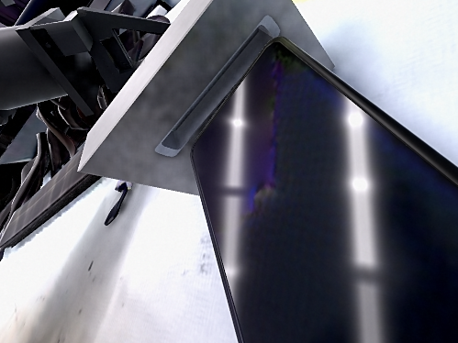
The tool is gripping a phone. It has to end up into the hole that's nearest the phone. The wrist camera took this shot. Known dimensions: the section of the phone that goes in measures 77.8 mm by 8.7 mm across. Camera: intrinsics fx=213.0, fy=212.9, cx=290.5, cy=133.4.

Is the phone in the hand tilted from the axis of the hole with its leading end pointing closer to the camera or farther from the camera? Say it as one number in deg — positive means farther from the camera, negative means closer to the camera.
-4
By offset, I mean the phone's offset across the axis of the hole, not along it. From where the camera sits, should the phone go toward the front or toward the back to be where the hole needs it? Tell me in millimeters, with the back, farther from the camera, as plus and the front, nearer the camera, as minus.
-5.0 mm
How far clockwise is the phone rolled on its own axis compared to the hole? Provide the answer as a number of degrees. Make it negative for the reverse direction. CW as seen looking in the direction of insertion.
-6
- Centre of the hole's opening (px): (216, 92)
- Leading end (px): (233, 97)
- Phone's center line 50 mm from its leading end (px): (275, 168)
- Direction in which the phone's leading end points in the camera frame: [-0.47, -0.63, 0.62]
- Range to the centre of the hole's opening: 11.6 cm
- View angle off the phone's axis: 36 degrees
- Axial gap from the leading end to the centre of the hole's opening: 4.2 mm
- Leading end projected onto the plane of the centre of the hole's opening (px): (231, 94)
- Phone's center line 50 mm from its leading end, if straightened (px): (275, 161)
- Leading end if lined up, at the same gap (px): (218, 95)
